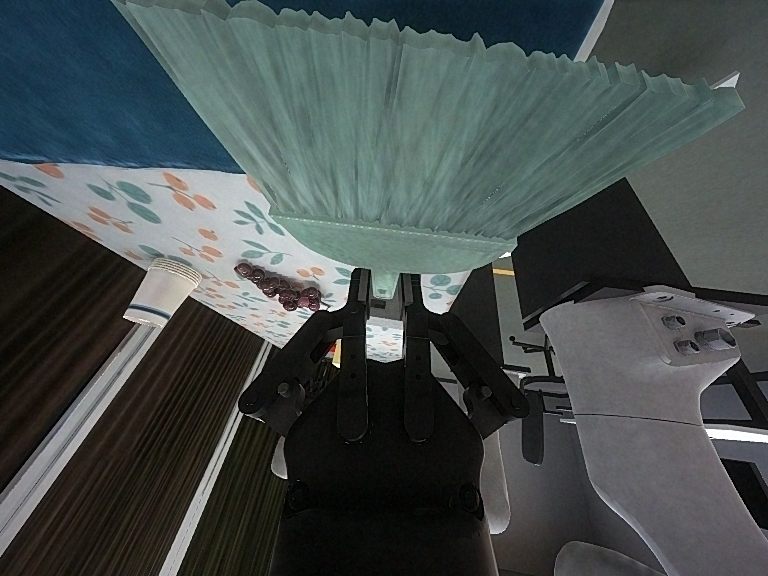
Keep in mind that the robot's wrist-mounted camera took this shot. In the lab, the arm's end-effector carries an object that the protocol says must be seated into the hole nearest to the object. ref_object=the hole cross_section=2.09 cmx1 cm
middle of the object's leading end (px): [383, 295]
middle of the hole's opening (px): [376, 303]
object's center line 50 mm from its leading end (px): [386, 278]
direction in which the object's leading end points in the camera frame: [-0.05, 0.29, 0.95]
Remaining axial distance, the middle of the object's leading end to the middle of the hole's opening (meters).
Unclear at this size: roughly 0.0080 to 0.0340 m. A closer look would help.
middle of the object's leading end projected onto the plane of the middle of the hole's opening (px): [381, 306]
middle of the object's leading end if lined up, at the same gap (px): [377, 292]
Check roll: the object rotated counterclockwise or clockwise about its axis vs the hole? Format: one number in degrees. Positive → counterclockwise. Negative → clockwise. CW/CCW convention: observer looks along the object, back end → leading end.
2.3
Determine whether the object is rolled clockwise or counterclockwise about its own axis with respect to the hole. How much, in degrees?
counterclockwise, 2.3°
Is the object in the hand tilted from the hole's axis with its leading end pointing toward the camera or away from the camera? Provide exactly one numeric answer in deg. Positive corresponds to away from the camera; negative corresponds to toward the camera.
11.3
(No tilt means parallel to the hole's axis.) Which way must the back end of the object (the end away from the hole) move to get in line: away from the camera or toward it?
Away from the camera
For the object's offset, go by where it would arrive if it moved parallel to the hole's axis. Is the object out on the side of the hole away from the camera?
No
